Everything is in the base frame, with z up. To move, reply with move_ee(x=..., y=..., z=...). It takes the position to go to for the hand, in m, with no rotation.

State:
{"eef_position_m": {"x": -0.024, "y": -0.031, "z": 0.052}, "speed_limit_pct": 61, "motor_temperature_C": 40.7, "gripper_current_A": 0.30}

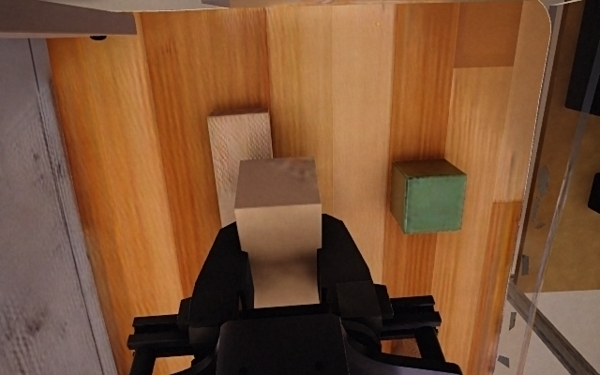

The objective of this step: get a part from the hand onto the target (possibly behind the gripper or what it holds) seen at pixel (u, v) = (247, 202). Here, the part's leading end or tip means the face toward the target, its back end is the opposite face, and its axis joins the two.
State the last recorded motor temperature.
40.7 C
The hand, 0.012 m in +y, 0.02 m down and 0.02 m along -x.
move_ee(x=-0.044, y=-0.019, z=0.032)
